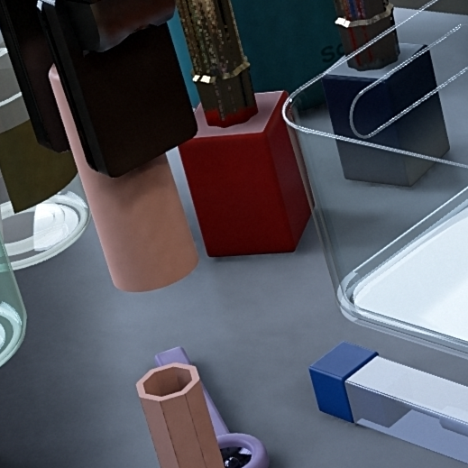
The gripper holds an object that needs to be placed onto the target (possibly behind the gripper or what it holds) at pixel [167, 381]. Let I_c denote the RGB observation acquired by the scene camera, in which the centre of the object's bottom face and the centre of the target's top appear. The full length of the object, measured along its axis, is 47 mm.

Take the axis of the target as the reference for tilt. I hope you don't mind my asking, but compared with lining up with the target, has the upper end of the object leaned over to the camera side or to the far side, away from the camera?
Far side
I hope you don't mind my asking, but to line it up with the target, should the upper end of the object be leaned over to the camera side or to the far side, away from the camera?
Camera side
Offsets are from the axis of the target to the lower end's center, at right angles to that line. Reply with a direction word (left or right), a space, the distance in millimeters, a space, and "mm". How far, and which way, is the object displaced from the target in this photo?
right 4.1 mm
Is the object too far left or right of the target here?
right
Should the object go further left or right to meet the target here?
left
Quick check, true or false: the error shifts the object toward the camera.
False
